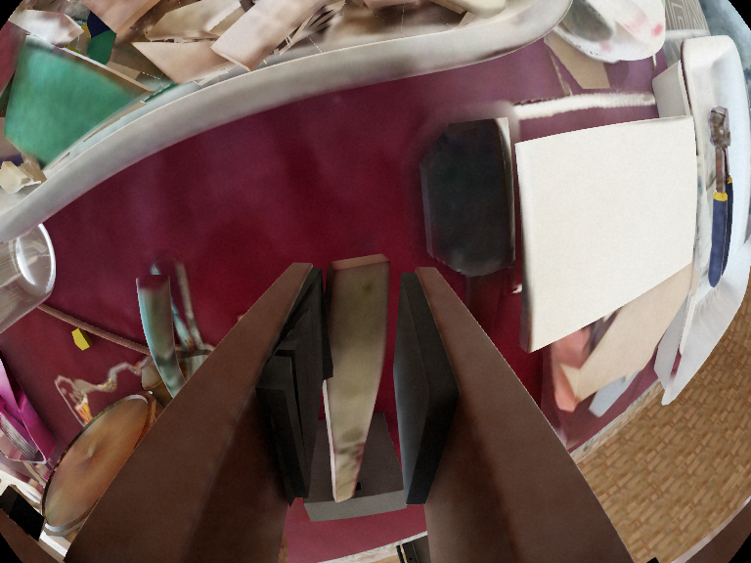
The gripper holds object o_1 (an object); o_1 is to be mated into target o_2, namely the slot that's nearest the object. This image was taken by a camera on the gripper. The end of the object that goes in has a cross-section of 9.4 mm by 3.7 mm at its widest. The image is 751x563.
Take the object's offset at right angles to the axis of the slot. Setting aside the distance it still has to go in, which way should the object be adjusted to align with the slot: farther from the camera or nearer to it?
Farther

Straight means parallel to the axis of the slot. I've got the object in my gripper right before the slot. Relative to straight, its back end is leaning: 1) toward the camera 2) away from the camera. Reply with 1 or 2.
1

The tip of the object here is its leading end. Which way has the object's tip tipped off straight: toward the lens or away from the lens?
Away from the lens, by 9°.

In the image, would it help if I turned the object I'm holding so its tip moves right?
Yes

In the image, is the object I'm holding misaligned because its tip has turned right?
No

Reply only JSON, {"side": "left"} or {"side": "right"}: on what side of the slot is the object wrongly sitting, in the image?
{"side": "left"}

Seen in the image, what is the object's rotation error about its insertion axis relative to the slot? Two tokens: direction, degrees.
anticlockwise 17

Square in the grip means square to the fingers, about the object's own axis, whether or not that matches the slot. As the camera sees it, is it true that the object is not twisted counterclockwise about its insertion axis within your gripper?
No

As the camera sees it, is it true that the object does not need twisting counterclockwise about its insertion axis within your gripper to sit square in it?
Yes
